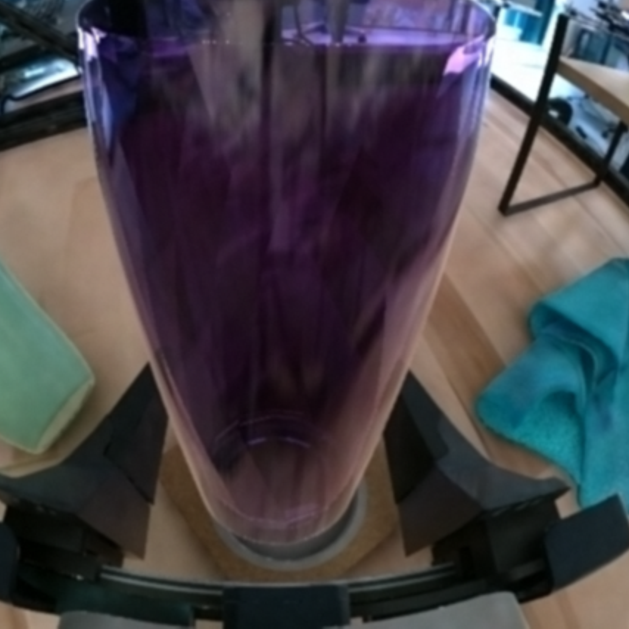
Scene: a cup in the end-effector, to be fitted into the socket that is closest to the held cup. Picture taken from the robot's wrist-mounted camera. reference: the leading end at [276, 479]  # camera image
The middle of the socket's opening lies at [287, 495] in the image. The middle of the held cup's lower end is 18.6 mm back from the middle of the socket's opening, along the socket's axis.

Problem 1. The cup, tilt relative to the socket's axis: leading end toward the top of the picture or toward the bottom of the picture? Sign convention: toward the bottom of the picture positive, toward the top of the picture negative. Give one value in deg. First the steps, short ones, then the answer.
Leading end at [276, 479]
50 mm back along its center line: [278, 397]
If it were straight, that would be at [279, 457]
The difference has a component of 64.2 px toward the top of the picture
At about 3.05 px/mm, that's 64.2 / 3.05 = 21.0 mm
Its top leans asin(21.0 / 50) = 25° that way, so its leading end points toward the bottom of the picture
So: 25

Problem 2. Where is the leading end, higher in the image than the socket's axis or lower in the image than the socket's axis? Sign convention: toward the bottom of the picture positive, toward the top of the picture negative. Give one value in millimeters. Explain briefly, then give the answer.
Leading end at [276, 479], socket at [287, 495]
Gap along the axis ≈ 18.6 mm
Pushed straight in, it lands at [276, 484]
Its miss has a component of 10.1 px toward the top of the picture
Scale that way ≈ 2.07 px/mm
Offset = 10.1 / 2.07 = 4.9 mm
So: -4.9
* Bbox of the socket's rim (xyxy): [217, 430, 358, 561]
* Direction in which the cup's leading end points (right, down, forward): [-0.02, 0.92, 0.40]
